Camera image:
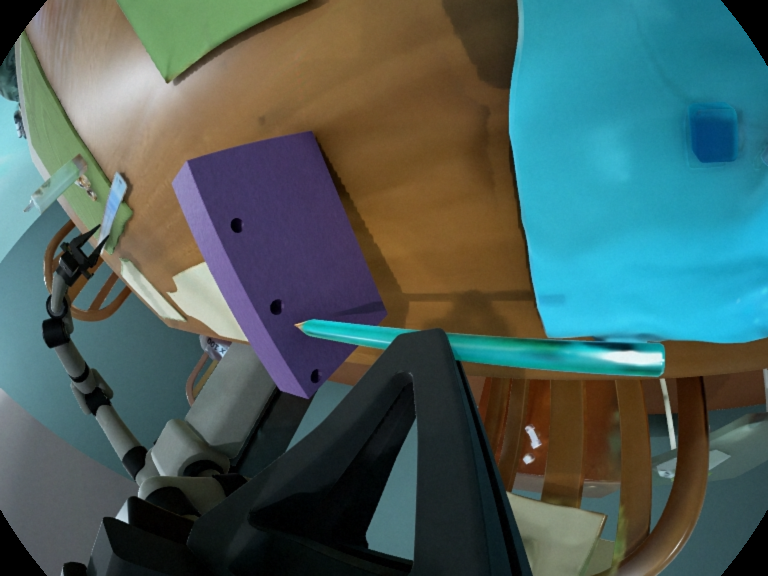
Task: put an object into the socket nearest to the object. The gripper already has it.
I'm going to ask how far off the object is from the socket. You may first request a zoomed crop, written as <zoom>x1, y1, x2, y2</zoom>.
<zoom>250, 270, 350, 370</zoom>
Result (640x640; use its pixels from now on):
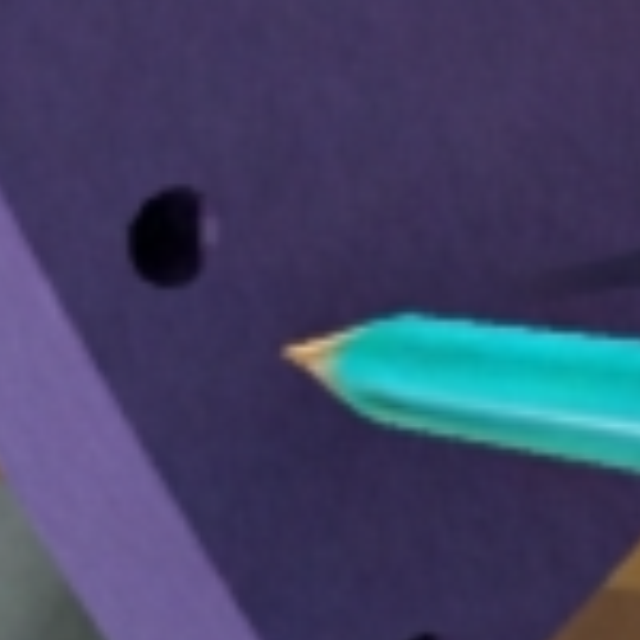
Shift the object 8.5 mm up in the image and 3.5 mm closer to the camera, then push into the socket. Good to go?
Not yet. Tilt the object's back end 4° up in the image and 5° farther from the camera, pivoting on its leading end. Then make that move, and guide it straight in.
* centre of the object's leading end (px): [287, 351]
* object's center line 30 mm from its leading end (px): [547, 391]
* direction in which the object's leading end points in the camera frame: [-0.74, 0.01, 0.68]
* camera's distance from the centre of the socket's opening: 14.6 cm
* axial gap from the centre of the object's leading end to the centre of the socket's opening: 9.1 mm
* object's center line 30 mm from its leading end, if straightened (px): [576, 353]
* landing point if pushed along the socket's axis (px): [218, 350]
